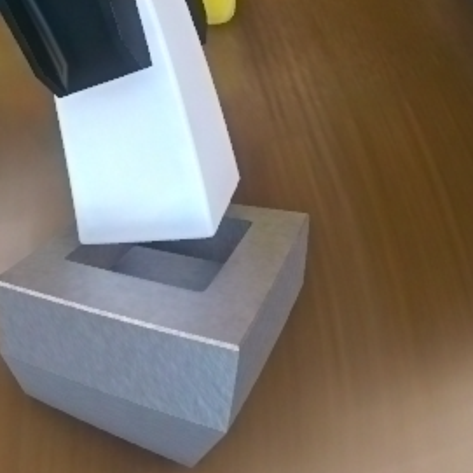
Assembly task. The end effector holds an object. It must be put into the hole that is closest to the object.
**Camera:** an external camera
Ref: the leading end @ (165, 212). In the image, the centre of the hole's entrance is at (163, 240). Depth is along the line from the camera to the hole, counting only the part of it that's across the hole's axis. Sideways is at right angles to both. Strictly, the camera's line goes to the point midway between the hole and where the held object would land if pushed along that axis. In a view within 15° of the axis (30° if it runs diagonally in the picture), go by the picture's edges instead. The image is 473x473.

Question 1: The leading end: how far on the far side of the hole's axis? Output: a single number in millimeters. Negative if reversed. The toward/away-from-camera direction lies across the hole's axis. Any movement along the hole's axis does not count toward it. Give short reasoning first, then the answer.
Leading end at (165, 212), hole at (163, 240)
Gap along the axis ≈ 4.6 mm
Pushed straight in, it lands at (165, 229)
Its miss has a component of 11.5 px further from the camera
Scale that way ≈ 1.76 px/mm
Offset = 11.5 / 1.76 = 6.5 mm
Answer: 6.5

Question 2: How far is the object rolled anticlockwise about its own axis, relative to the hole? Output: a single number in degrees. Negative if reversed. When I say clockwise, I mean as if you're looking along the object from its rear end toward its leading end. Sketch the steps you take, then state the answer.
Across its leading end, its midline runs from (105, 218) to (229, 205)
Matched to the hole, that would run from (108, 214) to (227, 209)
So it's rolled about 7° anticlockwise
Answer: 7

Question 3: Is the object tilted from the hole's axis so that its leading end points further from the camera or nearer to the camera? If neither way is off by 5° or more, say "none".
none

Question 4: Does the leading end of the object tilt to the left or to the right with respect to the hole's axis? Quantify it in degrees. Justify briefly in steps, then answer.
Leading end at (165, 212)
30 mm back along its center line: (137, 98)
If it were straight, that would be at (158, 95)
The difference has a component of 21.5 px to the left
At about 4.06 px/mm, that's 21.5 / 4.06 = 5.3 mm
Its rear end leans asin(5.3 / 30) = 10° that way, so its leading end points to the right
Answer: 10° right
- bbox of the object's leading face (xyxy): [77, 178, 241, 248]
